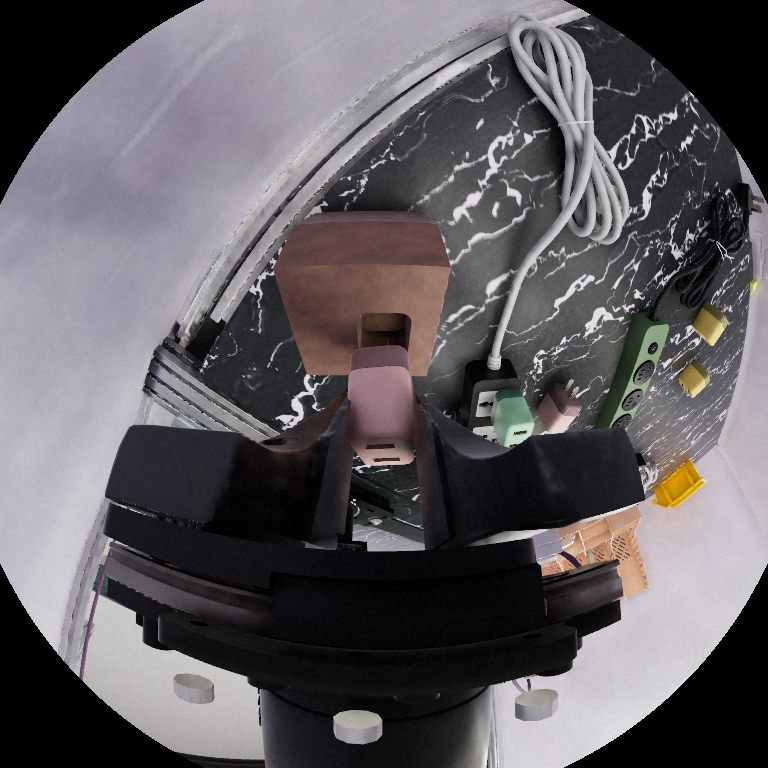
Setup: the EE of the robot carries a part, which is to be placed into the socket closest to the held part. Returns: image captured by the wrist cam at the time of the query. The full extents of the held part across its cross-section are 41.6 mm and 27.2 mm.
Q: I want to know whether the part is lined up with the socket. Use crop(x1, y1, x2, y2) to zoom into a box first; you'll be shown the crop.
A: crop(270, 290, 500, 520)
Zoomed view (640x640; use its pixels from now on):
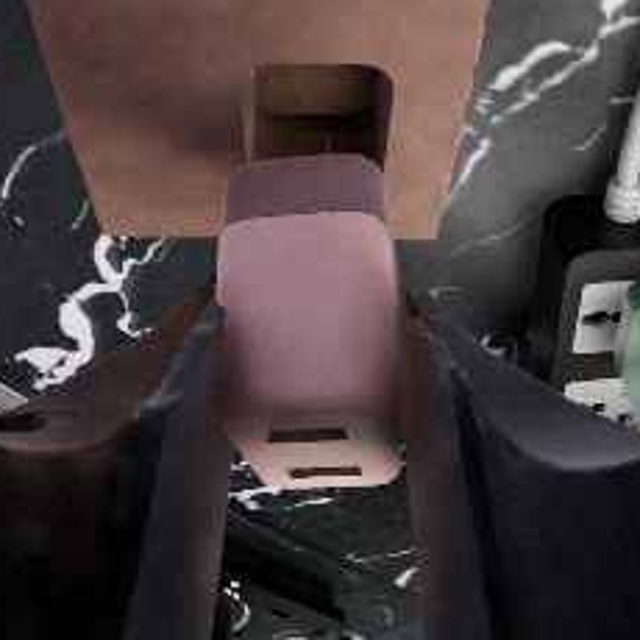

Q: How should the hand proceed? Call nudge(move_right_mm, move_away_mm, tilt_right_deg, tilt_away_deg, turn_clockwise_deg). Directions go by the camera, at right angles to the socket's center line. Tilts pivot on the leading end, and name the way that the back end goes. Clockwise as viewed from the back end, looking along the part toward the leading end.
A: nudge(-0.5, -0.3, 0, 0, 10)

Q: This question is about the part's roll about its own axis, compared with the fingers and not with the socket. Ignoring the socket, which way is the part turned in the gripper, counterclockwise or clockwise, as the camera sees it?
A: It's turned counterclockwise in the gripper.

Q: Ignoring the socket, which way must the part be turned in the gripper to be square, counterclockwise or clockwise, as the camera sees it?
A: It must be turned clockwise in the gripper.

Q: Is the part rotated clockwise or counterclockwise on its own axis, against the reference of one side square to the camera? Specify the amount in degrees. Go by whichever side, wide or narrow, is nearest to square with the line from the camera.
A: Counterclockwise, 10°

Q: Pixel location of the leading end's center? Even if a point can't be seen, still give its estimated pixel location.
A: (318, 154)

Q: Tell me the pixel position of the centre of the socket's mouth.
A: (316, 141)

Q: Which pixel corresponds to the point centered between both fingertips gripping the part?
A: (321, 285)

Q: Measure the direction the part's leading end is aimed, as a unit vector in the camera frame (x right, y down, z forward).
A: [0.01, -0.84, 0.54]

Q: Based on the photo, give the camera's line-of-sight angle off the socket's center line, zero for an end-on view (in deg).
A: 49°

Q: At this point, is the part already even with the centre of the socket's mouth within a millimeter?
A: No

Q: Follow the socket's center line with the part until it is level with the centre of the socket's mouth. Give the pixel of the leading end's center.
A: (318, 141)

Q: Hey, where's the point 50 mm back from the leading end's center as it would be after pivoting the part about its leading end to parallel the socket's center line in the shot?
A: (317, 392)
